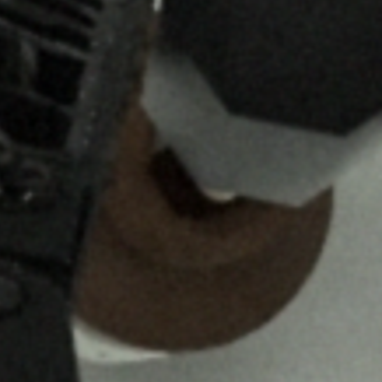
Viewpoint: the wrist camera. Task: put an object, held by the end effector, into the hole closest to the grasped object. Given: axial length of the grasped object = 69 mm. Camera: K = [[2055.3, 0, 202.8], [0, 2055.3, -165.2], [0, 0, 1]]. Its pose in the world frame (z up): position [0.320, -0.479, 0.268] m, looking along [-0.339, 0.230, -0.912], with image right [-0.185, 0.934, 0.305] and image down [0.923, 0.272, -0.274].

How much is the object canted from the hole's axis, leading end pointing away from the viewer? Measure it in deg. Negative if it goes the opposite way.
9

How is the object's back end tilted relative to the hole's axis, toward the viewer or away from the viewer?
Toward

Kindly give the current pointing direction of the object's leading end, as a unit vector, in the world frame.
[0.05, 0.22, -0.97]

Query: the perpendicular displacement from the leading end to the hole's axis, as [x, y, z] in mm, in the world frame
[-2.4, -1.0, 0.0]

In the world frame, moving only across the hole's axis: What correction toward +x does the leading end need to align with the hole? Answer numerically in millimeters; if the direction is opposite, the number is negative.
-2.4

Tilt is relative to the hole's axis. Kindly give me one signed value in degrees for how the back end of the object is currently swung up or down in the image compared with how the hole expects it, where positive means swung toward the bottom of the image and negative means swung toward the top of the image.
-10°

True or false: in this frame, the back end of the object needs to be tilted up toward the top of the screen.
False

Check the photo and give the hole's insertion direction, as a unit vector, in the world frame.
[0.00, 0.00, -1.00]

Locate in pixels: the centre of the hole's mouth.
(212, 161)

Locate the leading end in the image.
(218, 183)

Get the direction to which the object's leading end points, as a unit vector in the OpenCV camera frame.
[-0.10, 0.37, 0.92]

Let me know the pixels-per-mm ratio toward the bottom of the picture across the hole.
9.1

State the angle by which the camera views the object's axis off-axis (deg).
14

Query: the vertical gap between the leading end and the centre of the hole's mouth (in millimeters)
0.8

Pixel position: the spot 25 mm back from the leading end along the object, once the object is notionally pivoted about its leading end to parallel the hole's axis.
(297, 153)

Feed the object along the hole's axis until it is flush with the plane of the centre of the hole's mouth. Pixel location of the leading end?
(216, 184)
